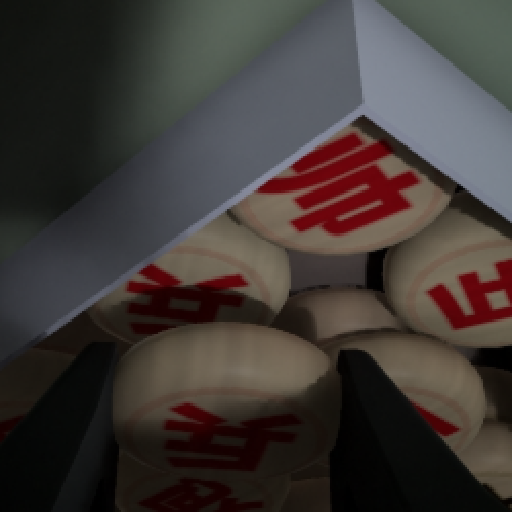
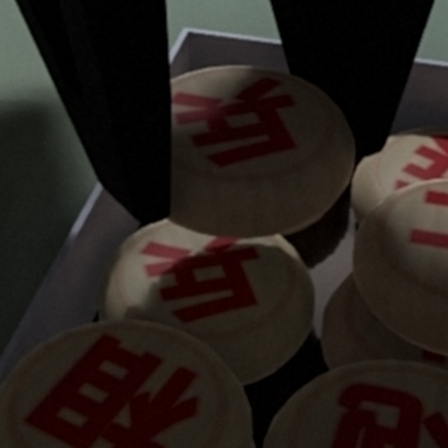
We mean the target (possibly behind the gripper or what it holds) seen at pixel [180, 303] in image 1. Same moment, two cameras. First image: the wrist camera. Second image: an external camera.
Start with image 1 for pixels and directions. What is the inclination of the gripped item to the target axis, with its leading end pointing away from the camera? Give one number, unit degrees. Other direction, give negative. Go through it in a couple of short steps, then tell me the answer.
If it were straight, the gripped item would be seen about 58° from end-on
It's seen about 60° from end-on
Its rear end leans 60 - 58 = 2° away from the camera, so its leading end points towards the camera
So: -2
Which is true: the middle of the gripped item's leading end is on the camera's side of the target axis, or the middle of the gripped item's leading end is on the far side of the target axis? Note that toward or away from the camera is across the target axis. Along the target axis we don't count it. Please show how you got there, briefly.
Image 1: leading end at x=226, y=374, target at x=180, y=303
Image 2: leading end at x=237, y=174, target at x=205, y=273
Let g be the gap along the axis, d the offset away from image 1's camera, and s the offset to the right in image 1
s ≈ 5.6 mm
In image 1 it looks 7.7 mm out along the axis: 0.82 g + 0.58 d - 0.02 s = 7.7
In image 2 it looks 11.6 mm out along the axis: 0.73 g - 0.62 d + 0.29 s = 11.6
Solving: g = 11.4 mm, d = -2.7 mm
So: Camera's side
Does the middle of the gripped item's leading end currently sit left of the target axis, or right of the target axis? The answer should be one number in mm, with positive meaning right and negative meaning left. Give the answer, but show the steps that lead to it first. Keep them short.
Leading end at x=226, y=374, target at x=180, y=303
Gap along the axis ≈ 11.5 mm
Pushed straight on, it lands at x=227, y=292
Its miss has a component of 46.3 px right
Scale that way ≈ 8.28 px/mm
Offset = 46.3 / 8.28 = 5.6 mm
So: +5.6
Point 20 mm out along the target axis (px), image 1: x=173, y=453
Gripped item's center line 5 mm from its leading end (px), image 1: x=225, y=414
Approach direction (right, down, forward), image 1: [0.02, -0.76, 0.64]
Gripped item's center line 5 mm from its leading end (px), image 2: x=238, y=141
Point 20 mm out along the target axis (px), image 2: x=204, y=140
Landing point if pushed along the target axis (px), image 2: x=236, y=247
